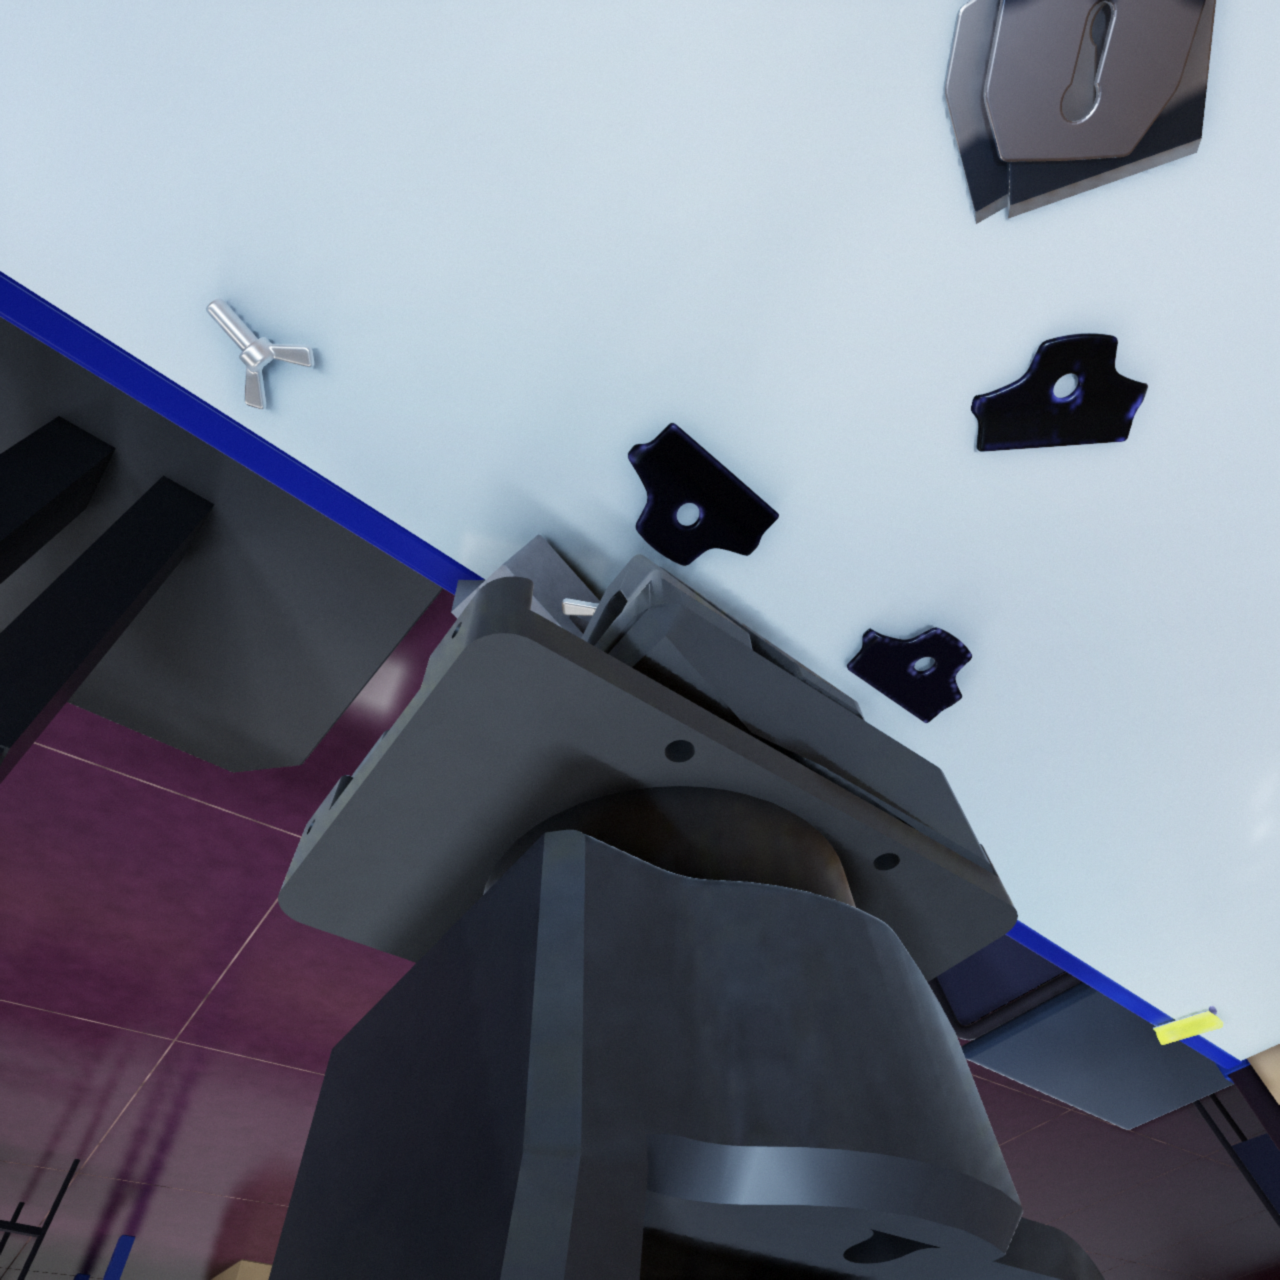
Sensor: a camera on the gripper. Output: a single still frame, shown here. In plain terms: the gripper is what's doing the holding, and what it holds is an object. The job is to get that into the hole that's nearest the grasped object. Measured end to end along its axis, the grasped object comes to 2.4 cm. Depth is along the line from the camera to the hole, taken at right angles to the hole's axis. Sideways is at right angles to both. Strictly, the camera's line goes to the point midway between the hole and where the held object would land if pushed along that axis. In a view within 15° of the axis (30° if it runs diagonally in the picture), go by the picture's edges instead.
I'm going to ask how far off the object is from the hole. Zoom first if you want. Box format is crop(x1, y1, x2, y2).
crop(470, 500, 680, 710)
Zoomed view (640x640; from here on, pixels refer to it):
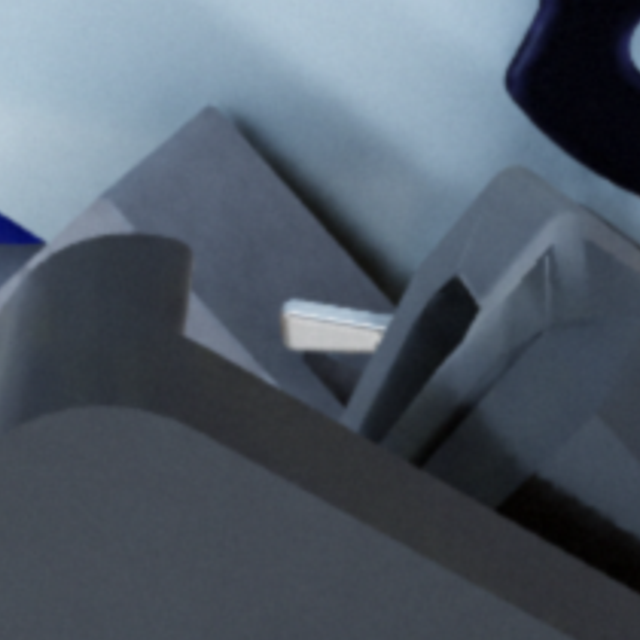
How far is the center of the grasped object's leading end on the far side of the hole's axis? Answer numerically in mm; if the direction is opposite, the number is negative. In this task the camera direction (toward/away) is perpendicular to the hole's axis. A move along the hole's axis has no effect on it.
-4.8
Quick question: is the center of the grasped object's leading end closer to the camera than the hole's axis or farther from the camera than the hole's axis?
Closer
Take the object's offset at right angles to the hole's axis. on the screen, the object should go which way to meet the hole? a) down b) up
a
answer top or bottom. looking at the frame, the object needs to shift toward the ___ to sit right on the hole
bottom
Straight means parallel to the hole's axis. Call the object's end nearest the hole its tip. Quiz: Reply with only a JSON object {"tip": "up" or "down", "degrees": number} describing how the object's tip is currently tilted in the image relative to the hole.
{"tip": "down", "degrees": 3}
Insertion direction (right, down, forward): [-0.65, 0.45, 0.61]
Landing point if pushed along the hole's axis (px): (352, 413)
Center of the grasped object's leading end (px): (371, 400)
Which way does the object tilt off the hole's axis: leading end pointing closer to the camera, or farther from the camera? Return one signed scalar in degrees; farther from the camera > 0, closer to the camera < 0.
5
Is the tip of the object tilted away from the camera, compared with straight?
Yes
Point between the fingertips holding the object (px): (508, 246)
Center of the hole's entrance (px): (407, 431)
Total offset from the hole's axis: 6.5 mm
